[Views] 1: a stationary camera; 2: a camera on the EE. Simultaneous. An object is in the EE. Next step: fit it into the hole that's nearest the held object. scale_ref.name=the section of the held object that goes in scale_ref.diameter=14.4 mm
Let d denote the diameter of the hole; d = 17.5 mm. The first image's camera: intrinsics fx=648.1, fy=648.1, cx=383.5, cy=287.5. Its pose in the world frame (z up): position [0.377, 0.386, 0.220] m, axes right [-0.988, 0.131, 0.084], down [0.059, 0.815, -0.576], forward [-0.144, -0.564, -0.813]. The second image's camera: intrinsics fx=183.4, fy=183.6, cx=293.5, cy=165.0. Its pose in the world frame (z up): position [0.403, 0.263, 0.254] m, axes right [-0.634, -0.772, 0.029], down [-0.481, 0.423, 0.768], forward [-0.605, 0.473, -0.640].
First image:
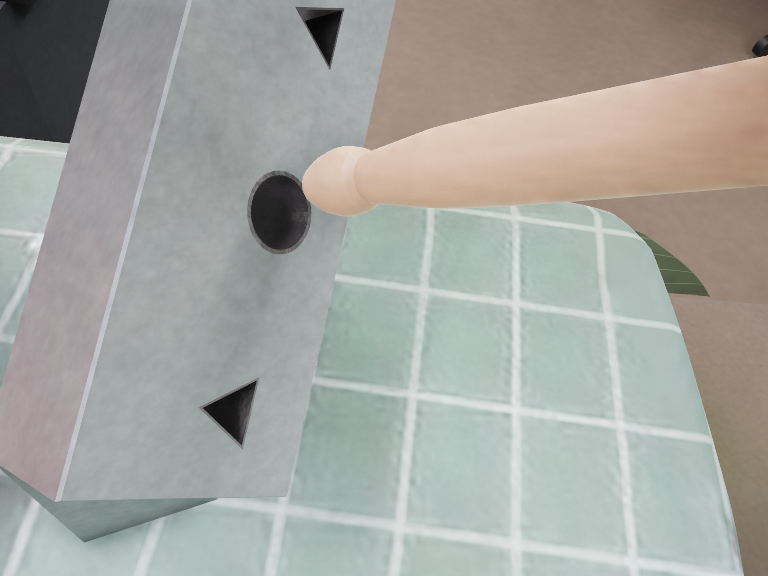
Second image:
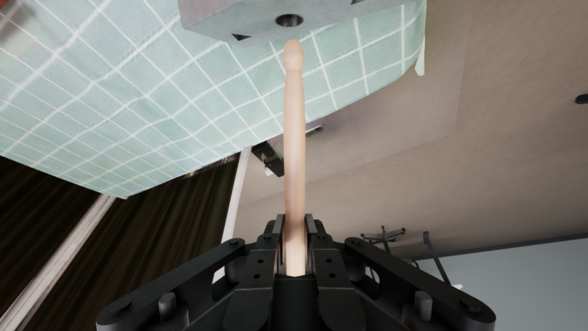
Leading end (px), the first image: (313, 186)
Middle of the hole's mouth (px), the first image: (280, 212)
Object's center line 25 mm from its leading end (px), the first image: (396, 174)
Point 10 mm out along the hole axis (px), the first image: (309, 212)
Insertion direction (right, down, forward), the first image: [-0.76, -0.08, 0.65]
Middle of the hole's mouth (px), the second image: (289, 20)
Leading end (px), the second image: (293, 40)
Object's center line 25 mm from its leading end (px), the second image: (293, 81)
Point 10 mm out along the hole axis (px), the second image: (289, 38)
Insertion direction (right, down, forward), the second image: [-0.02, -0.95, -0.30]
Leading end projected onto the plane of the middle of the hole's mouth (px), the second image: (292, 16)
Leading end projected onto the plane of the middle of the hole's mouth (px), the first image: (275, 187)
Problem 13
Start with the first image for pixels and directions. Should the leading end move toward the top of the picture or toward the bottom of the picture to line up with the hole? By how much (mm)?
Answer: 6 mm down
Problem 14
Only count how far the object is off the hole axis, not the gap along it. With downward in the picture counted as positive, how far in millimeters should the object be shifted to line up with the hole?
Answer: +6 mm
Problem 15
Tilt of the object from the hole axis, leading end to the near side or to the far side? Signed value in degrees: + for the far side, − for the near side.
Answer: 3.7
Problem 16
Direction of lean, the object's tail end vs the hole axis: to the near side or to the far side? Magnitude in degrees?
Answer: 3.7 deg to the near side
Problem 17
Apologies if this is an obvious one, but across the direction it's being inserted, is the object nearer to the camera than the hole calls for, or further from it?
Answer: nearer
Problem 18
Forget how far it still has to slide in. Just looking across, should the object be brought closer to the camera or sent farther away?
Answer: farther away
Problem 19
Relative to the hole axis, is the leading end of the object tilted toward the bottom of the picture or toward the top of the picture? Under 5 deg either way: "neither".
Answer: neither
